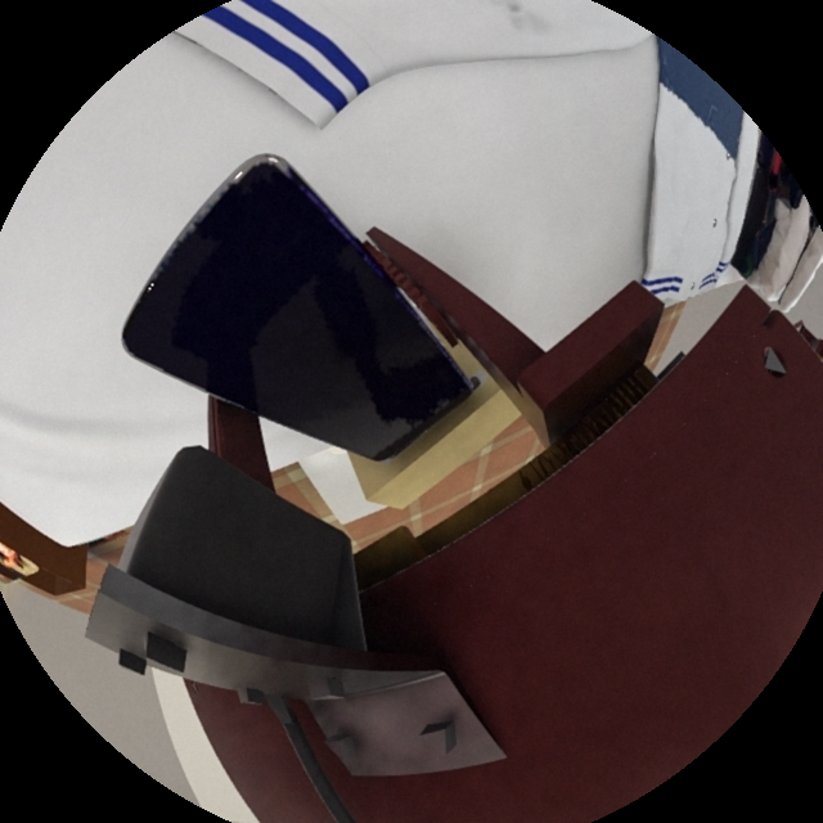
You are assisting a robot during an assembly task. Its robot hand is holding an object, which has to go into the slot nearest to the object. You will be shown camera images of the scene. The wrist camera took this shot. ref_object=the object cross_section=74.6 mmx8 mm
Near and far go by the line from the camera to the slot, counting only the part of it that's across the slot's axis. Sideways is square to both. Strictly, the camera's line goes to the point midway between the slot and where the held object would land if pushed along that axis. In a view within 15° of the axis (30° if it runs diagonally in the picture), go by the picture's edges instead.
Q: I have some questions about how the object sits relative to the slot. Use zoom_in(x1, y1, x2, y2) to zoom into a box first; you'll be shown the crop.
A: zoom_in(60, 190, 550, 680)
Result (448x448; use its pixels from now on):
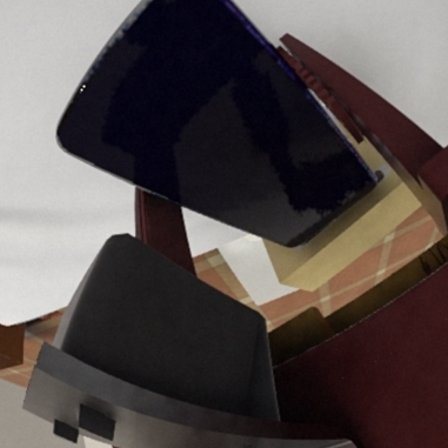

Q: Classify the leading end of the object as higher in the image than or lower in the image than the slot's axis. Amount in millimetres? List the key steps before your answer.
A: Leading end at (334, 215), slot at (339, 208)
Gap along the axis ≈ 2.9 mm
Pushed straight in, it lands at (336, 217)
Its miss has a component of 8.7 px down in the image
Scale that way ≈ 1.49 px/mm
Offset = 8.7 / 1.49 = 5.8 mm
So: 5.8 mm lower

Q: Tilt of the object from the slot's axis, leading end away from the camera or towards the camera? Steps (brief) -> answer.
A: If it were straight, the object would be seen about 37° from end-on
It's seen about 31° from end-on
Its rear end leans 37 - 31 = 6° towards the camera, so its leading end points away from the camera
So: Away
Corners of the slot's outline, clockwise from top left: (296, 238), (378, 168), (386, 176), (301, 247)
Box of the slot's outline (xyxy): [296, 168, 386, 247]
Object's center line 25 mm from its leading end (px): (316, 203)
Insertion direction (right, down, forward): [0.53, 0.38, 0.76]
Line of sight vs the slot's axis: 37 deg
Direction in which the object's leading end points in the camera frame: [0.46, 0.33, 0.83]
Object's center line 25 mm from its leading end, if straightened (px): (313, 201)
